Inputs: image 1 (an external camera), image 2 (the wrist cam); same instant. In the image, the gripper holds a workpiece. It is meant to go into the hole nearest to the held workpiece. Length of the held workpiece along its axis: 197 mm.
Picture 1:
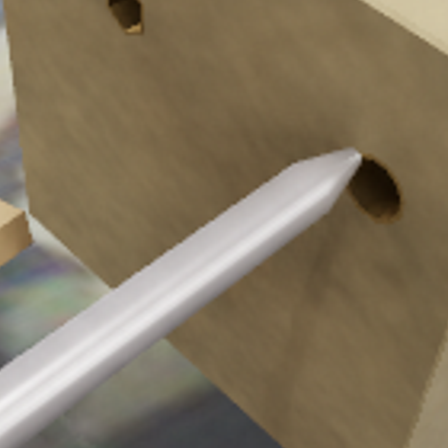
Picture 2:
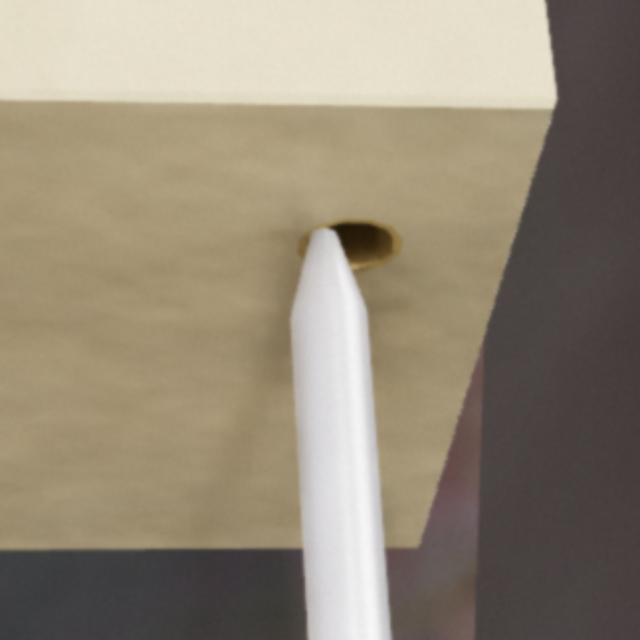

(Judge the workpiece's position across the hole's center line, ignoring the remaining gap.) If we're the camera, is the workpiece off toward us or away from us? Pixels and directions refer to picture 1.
toward us
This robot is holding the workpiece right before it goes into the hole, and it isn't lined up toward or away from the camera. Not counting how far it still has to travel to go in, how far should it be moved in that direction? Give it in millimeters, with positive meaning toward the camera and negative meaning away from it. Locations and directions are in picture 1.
-1 mm
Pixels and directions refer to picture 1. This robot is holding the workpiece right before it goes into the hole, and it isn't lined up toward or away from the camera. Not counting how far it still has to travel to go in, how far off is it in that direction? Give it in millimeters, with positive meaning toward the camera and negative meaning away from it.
+1 mm
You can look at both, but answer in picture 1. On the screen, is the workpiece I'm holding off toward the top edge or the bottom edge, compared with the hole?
top
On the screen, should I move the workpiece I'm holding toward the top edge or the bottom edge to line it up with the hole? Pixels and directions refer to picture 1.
bottom
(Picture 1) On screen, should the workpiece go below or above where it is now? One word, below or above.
below
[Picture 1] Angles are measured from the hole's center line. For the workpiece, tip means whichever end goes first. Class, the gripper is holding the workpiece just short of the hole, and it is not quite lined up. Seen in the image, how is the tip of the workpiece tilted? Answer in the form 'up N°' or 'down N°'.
up 3°
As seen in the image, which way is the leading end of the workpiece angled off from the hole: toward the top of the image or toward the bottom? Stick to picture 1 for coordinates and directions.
top
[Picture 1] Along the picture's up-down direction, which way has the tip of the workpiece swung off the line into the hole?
Upward
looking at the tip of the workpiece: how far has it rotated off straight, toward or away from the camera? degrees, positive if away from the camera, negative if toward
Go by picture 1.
-3°
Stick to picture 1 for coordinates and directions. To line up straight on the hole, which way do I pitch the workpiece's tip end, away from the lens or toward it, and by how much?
Away from the lens, 3°
